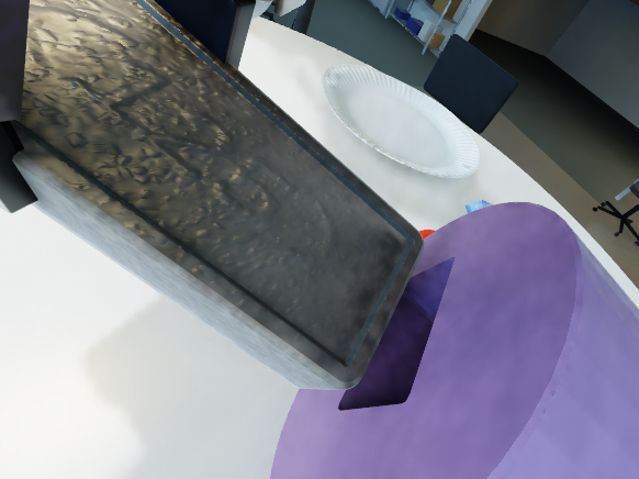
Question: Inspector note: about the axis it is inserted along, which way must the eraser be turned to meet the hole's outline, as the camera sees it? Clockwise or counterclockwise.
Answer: counterclockwise

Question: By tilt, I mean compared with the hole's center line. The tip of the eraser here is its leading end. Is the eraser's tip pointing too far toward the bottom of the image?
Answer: No

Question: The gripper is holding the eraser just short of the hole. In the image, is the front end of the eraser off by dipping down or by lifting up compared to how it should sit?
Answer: up

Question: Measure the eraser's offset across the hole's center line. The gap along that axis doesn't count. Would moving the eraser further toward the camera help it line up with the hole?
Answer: No

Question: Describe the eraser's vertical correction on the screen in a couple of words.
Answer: Move it up

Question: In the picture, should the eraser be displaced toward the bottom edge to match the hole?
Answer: No

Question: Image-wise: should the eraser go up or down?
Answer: Up
